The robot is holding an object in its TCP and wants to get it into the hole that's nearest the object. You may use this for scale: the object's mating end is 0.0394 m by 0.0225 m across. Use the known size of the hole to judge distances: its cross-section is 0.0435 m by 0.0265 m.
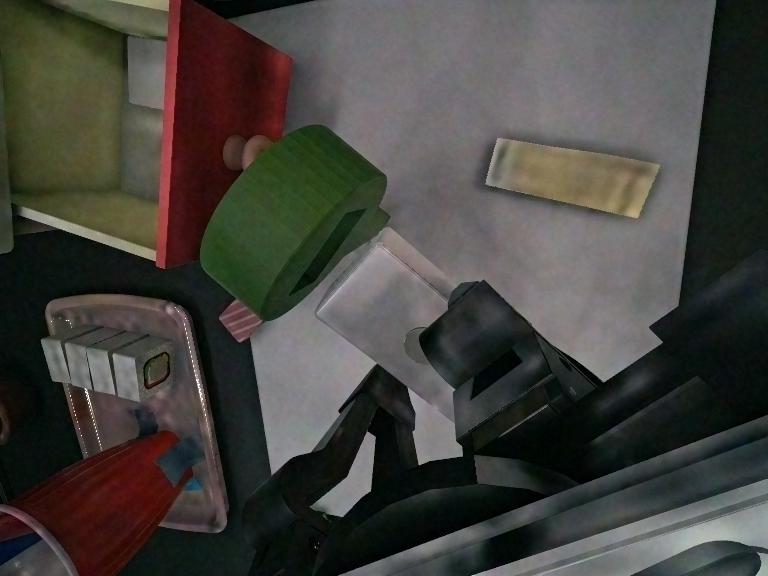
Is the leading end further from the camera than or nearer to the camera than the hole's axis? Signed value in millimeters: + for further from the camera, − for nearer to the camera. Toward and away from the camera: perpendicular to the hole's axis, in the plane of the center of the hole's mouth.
-16
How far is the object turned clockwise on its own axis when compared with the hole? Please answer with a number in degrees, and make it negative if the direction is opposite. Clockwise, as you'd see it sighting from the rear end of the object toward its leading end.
-1
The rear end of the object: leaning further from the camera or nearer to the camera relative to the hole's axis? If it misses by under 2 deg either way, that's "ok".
further
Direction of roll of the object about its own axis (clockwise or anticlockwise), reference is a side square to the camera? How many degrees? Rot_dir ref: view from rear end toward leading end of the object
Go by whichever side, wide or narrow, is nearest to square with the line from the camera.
24 deg anticlockwise
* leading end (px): (349, 267)
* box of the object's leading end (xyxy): [311, 222, 385, 314]
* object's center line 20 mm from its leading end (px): (388, 300)
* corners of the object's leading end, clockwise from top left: (385, 222), (378, 240), (311, 314), (325, 289)
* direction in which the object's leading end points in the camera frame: [-0.76, -0.63, -0.19]
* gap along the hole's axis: 13 mm
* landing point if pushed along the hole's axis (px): (322, 245)
